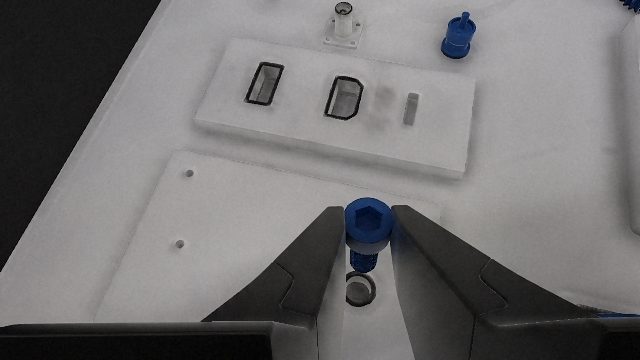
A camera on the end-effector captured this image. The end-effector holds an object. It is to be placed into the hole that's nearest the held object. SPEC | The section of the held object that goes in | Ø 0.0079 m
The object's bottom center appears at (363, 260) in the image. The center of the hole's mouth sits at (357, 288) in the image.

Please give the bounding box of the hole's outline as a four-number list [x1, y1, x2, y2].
[344, 275, 371, 302]
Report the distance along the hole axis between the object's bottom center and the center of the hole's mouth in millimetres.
Can't tell exactly from nearly end-on: roughly 24 to 41 mm. A side view would settle it.
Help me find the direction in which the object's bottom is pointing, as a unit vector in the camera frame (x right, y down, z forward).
[0.04, 0.52, 0.86]
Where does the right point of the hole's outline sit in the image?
(371, 288)
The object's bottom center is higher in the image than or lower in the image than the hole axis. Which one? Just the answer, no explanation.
Higher
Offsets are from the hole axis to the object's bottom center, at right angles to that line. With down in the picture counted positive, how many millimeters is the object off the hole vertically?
-1.6 mm
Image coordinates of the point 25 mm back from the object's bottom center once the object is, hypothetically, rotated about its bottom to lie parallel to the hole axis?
(368, 230)
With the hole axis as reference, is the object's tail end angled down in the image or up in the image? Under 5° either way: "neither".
neither
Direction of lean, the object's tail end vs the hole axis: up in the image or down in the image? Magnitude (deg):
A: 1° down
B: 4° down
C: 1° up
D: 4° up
D
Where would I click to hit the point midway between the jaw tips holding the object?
(363, 225)
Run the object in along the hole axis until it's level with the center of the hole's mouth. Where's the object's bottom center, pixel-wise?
(359, 284)
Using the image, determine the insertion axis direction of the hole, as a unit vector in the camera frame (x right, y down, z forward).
[0.04, 0.46, 0.89]
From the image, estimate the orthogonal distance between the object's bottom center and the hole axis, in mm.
1.7 mm
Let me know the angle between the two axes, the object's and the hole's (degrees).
4°
